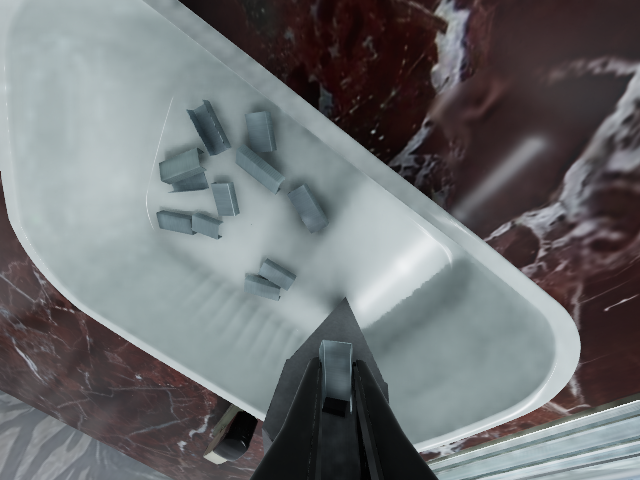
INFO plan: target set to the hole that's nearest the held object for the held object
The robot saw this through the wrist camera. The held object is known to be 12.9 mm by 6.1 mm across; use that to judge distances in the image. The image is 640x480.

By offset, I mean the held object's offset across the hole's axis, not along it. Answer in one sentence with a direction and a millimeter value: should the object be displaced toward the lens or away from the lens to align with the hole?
It should be displaced 2.0 mm away from the lens.

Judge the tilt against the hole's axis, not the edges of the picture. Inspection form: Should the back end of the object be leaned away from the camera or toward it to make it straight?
The back end should be leaned 12.5° toward the camera.

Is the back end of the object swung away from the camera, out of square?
Yes

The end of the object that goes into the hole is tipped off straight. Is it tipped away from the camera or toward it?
toward

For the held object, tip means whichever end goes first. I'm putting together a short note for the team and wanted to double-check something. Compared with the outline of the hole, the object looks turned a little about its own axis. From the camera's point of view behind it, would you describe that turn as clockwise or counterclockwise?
Clockwise

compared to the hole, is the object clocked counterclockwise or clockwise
clockwise

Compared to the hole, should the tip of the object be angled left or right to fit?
Left.

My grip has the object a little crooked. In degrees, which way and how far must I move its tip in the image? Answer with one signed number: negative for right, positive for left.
10.1°

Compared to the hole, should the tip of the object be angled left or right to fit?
Left.

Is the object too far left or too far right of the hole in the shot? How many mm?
Right, 3.0 mm

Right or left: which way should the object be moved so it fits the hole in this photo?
left

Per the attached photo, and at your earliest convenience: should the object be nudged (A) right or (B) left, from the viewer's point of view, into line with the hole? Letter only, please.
B
